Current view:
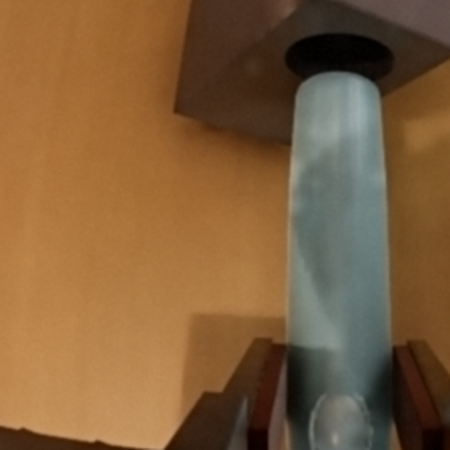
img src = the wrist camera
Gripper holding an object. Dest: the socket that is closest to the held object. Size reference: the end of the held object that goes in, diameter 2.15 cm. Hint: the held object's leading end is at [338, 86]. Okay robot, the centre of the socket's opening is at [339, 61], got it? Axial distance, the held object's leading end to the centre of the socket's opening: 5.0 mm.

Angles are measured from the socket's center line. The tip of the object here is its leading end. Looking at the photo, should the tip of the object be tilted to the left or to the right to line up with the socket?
To the right.

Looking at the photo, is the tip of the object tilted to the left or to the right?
To the left.

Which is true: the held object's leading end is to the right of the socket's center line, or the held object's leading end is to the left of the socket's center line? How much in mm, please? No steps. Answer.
Left, 0.2 mm

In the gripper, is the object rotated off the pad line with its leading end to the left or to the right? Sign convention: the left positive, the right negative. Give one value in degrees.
+0.9

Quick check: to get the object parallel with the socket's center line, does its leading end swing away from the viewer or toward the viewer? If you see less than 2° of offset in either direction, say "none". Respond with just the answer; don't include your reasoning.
none

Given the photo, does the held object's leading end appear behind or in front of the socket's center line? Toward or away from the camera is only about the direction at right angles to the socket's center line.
Behind

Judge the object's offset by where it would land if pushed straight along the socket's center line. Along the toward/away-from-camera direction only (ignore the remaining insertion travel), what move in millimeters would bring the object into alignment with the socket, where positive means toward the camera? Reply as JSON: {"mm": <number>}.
{"mm": 3.1}
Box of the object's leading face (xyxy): [298, 67, 377, 102]
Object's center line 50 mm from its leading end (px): [338, 296]
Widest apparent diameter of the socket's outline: 111 px
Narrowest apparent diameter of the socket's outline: 53 px
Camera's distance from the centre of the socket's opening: 16.2 cm
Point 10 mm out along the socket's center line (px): [338, 99]
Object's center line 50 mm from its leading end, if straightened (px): [331, 296]
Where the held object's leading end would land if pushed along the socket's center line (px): [338, 67]
